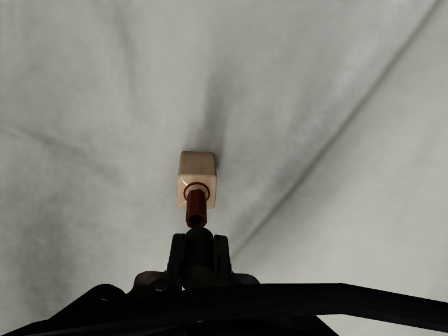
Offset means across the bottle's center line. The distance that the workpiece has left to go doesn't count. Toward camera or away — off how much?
5 mm away from the camera.

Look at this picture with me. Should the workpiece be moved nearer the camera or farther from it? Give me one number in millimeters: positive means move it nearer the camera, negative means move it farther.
+5 mm

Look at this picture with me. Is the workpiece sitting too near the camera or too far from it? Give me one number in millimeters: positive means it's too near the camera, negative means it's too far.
-5 mm

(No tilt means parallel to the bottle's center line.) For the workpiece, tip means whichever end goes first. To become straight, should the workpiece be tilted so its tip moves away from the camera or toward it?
It should be tilted so its tip moves toward the camera.

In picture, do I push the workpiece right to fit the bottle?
No

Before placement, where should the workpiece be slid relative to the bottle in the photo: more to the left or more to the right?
It should be slid more to the left.

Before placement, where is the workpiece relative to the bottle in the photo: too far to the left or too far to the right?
It's too far to the right.
